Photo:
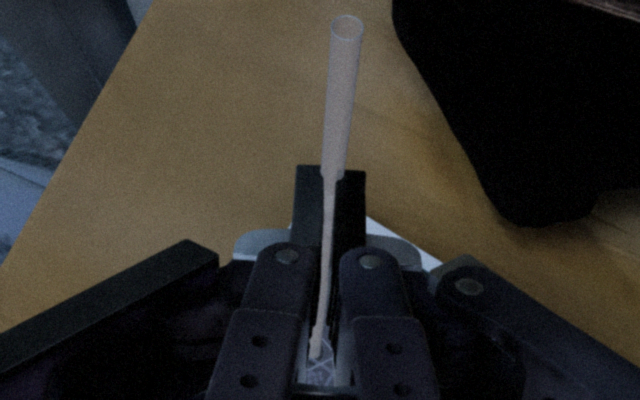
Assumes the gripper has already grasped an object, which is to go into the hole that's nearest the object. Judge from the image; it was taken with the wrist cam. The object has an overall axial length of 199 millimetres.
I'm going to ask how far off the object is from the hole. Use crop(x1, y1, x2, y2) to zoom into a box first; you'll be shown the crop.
crop(270, 280, 370, 380)
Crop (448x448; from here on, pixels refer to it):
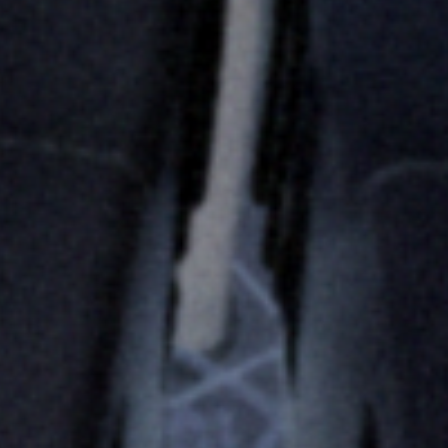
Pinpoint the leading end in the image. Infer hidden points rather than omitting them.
(195, 320)
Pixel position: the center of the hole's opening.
(194, 309)
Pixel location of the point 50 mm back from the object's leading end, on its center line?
(214, 135)
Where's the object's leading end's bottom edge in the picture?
(195, 351)
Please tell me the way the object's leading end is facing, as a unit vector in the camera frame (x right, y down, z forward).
[-0.04, 0.48, 0.88]
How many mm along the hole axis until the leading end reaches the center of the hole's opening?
Can't tell exactly when looking along the axis: roughly 0 to 29 mm. A look from the side would settle it.
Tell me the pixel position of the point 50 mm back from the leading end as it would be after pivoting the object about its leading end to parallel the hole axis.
(214, 285)
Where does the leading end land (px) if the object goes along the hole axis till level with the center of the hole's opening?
(194, 320)
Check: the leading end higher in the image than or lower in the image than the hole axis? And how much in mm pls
lower, 1.0 mm
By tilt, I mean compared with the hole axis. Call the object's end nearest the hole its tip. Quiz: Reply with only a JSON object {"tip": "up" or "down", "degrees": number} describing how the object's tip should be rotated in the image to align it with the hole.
{"tip": "up", "degrees": 14}
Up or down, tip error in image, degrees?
Down 14°
